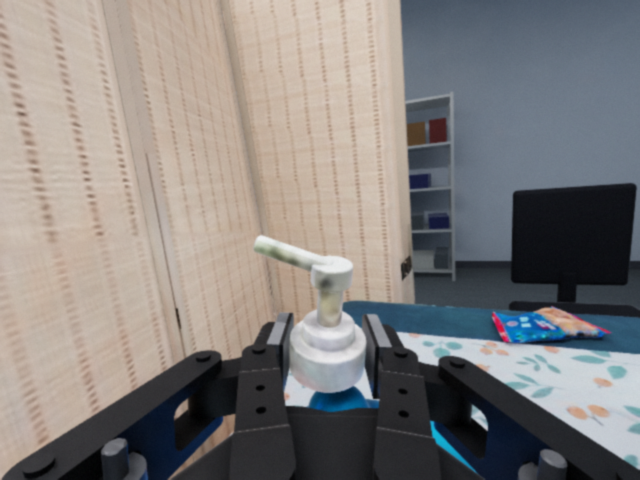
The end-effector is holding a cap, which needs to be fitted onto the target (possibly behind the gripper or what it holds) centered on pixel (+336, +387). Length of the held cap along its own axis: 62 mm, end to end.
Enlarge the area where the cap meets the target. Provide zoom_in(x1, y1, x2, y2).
zoom_in(250, 290, 400, 440)
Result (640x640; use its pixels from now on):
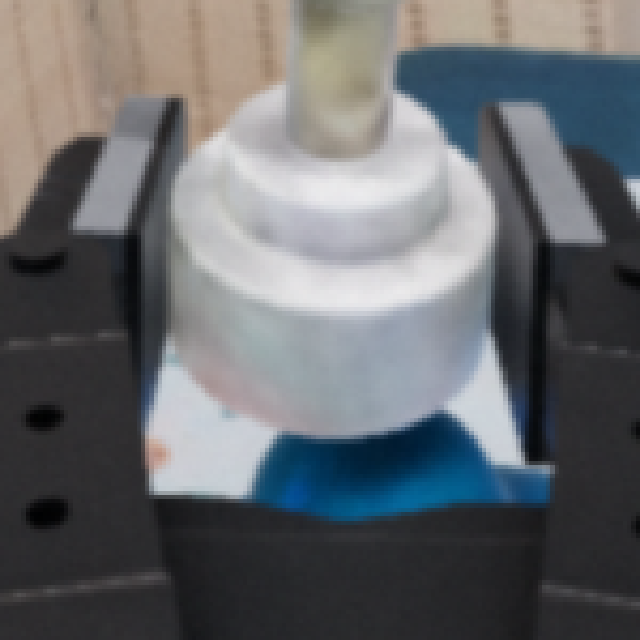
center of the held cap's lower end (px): (326, 317)
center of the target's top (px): (367, 414)
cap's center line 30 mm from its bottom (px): (340, 86)
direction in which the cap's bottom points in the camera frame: [-0.04, 0.94, 0.32]
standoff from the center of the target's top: 8.6 mm
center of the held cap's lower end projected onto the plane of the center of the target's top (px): (332, 385)

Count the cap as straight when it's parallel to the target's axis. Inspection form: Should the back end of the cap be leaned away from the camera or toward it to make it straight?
The back end should be leaned 9° away from the camera.

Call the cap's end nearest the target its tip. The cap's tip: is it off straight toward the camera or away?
Away, by 9°.

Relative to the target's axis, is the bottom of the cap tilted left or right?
left

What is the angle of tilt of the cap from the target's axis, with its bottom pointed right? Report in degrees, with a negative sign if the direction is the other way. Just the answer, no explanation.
-7

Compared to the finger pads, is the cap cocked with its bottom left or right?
left

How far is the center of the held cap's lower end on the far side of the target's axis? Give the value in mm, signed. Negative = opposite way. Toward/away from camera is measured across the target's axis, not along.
+5.8

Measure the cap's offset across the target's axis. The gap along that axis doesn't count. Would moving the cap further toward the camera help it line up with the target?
Yes
